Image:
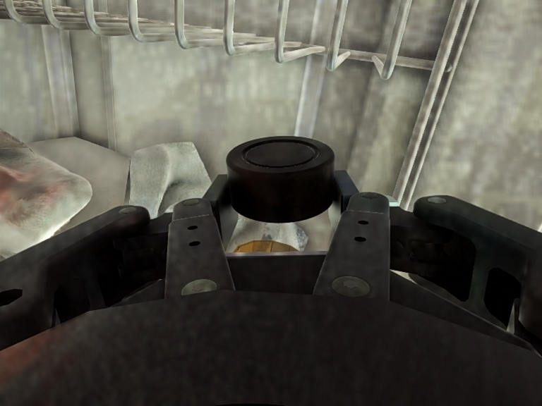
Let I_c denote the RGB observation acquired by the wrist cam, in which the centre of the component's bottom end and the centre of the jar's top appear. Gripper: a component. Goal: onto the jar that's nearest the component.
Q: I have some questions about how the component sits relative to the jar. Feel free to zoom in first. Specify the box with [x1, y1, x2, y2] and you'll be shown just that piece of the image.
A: [170, 120, 390, 340]
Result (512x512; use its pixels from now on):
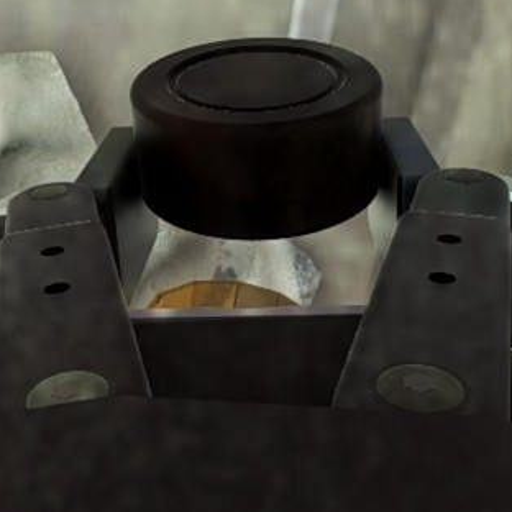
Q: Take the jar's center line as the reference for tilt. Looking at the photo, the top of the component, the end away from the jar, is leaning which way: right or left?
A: left
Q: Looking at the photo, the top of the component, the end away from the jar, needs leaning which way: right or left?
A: right
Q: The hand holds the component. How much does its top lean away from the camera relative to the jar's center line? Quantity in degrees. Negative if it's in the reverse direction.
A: -4
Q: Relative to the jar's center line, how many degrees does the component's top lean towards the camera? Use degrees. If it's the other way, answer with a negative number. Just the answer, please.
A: 4
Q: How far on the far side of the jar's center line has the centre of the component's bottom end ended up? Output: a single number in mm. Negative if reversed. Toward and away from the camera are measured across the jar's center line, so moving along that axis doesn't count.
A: 0.0
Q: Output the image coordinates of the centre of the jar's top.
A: (234, 330)
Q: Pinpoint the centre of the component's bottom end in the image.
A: (259, 176)
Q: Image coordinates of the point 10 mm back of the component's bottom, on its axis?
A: (258, 126)
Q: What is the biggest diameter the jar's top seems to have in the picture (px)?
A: 191
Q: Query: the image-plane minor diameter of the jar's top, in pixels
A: 111
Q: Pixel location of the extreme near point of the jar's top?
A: (224, 391)
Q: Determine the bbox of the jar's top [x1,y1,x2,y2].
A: [140, 279, 329, 393]
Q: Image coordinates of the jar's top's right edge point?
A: (329, 346)
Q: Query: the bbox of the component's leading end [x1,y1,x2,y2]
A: [140, 127, 380, 241]
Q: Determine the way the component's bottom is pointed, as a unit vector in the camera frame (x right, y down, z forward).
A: [0.04, 0.88, 0.48]
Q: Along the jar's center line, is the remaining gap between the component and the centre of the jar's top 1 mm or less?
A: no
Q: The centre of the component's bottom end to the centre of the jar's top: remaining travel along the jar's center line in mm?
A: 34.3 mm
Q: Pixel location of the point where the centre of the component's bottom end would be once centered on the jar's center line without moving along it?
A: (260, 176)
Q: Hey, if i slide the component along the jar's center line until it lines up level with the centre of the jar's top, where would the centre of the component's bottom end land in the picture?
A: (234, 330)
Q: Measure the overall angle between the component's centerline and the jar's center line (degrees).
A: 11
